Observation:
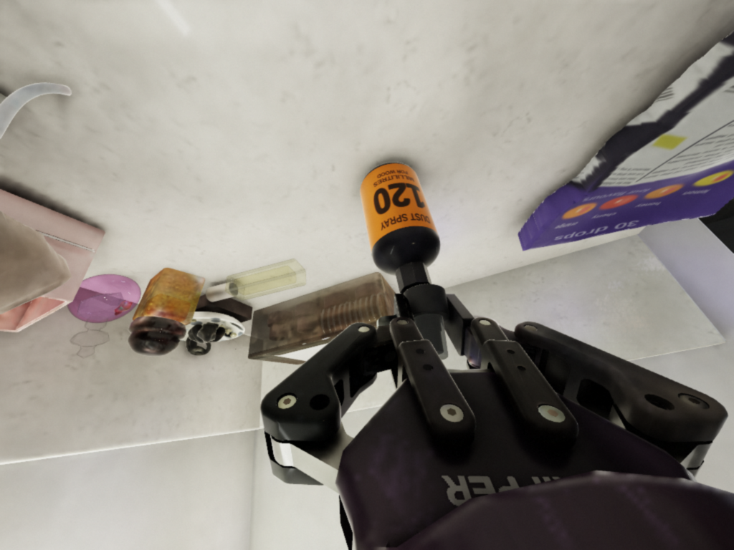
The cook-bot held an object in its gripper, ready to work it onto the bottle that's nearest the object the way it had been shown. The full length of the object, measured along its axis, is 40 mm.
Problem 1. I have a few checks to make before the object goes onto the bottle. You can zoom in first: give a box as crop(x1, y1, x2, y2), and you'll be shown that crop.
crop(380, 250, 480, 350)
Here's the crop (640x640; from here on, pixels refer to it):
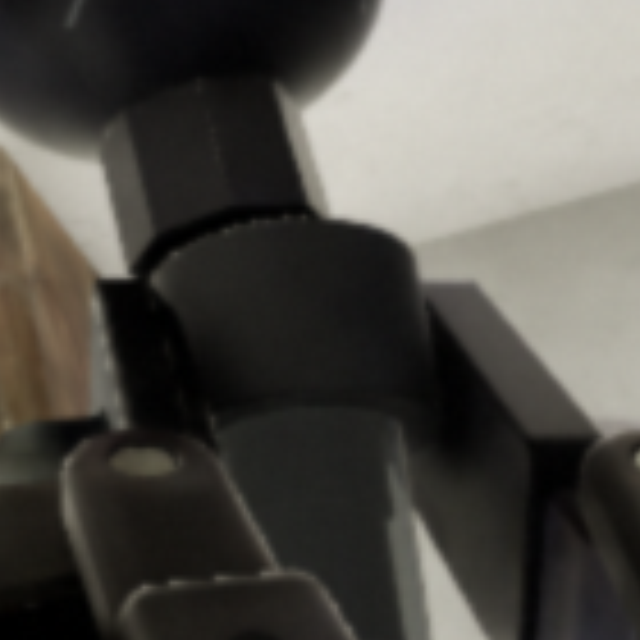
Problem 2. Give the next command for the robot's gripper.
Swing the object's rear end 6.9° right and 2.9° away from the camera, pivoting on its leading end. Move the object 4 mm left and 2 mm toward the camera. Then guide it straight on.
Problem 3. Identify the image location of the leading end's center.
[279, 275]
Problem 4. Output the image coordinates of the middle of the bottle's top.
[229, 251]
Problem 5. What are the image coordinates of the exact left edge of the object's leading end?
[149, 294]
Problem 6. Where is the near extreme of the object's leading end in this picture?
[266, 216]
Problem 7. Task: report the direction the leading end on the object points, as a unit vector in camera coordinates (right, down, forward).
[-0.02, -0.87, 0.50]
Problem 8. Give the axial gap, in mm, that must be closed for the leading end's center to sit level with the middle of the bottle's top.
3 mm
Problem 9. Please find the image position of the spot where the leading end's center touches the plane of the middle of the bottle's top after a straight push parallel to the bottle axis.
[272, 248]
